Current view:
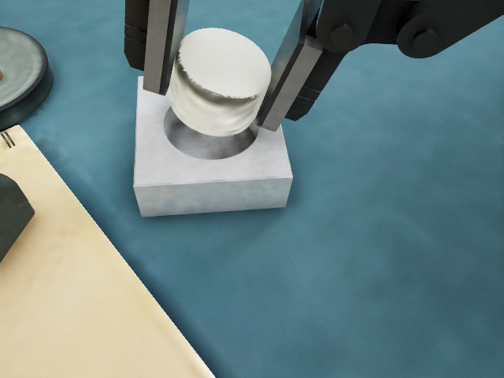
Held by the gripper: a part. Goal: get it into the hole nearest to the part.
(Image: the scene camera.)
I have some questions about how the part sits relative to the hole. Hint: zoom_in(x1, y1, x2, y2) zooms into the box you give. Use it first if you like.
zoom_in(130, 0, 300, 170)
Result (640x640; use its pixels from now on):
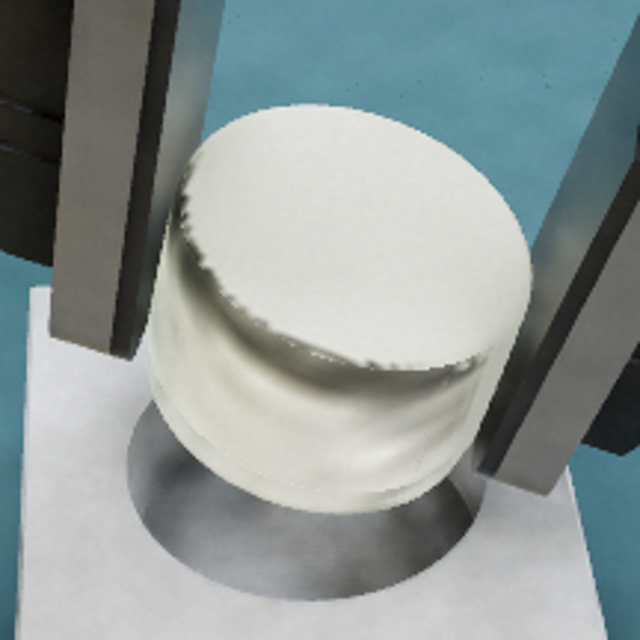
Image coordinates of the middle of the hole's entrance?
(308, 461)
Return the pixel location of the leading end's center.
(313, 382)
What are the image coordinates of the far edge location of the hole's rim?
(307, 338)
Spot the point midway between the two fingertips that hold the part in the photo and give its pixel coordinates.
(340, 294)
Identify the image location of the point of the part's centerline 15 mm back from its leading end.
(350, 262)
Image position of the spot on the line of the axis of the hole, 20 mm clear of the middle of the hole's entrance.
(307, 290)
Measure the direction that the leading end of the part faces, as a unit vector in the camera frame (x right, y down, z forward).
[-0.28, 0.49, 0.83]
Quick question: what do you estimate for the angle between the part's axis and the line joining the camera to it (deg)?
43°
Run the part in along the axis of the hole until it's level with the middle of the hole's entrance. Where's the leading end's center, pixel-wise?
(313, 430)
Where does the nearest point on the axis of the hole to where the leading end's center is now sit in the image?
(308, 413)
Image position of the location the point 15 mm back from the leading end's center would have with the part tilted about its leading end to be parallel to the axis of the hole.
(312, 248)
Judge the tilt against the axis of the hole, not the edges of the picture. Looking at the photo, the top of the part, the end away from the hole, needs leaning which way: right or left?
left
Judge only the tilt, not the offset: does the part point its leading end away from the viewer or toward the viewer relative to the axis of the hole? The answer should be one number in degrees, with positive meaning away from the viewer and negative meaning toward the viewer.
+5
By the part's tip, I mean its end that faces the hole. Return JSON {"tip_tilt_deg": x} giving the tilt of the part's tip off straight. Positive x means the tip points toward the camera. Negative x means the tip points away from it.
{"tip_tilt_deg": -5}
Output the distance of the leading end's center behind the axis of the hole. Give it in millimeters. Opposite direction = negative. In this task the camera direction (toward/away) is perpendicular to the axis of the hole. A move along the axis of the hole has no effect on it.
+4.0
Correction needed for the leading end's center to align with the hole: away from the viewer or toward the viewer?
Toward
